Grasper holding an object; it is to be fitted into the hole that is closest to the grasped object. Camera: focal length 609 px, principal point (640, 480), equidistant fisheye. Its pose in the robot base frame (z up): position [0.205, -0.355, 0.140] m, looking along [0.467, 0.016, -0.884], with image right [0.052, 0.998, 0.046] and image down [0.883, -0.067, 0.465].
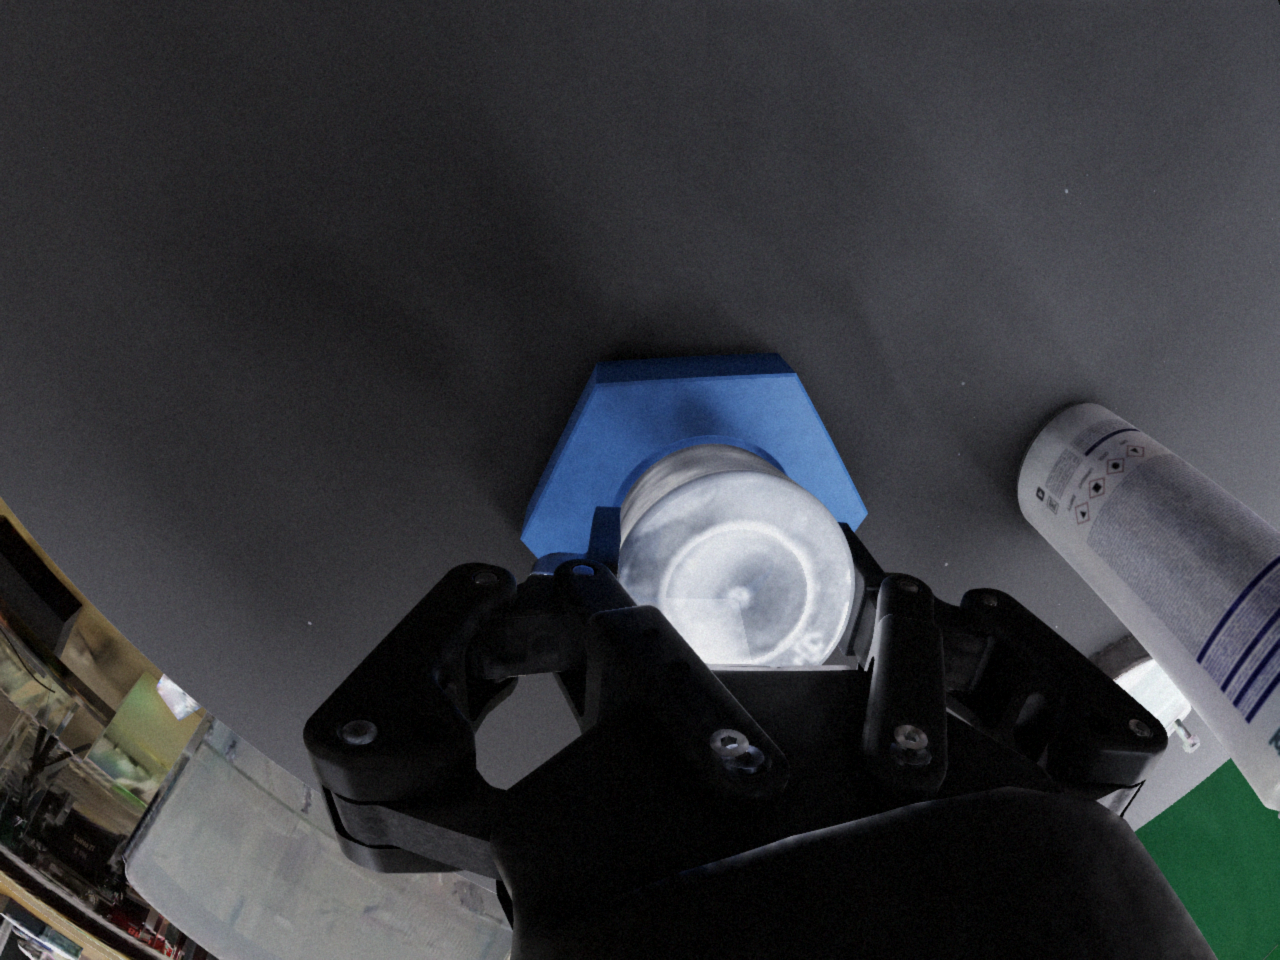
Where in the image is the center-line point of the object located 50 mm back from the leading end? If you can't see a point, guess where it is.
(730, 605)
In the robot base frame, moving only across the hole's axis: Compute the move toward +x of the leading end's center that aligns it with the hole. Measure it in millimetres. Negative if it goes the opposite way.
0.0
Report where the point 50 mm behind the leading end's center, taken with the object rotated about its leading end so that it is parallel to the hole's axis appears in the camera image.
(732, 659)
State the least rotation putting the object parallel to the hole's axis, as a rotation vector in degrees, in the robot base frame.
[-1, 18, 0]
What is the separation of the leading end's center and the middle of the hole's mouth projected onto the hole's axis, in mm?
9.9 mm
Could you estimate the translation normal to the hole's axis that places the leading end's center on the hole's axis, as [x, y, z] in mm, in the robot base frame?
[0.0, -0.4, 0.0]
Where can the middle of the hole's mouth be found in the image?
(699, 528)
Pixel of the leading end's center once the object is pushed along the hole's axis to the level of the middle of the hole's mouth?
(700, 528)
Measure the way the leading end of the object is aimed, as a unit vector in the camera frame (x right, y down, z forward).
[-0.02, -0.17, 0.98]
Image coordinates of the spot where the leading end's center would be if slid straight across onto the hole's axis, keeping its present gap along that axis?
(703, 545)
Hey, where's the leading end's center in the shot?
(705, 545)
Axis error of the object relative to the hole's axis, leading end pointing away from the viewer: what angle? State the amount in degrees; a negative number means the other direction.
18
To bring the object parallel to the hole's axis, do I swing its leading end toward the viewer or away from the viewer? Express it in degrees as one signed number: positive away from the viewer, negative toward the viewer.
-18
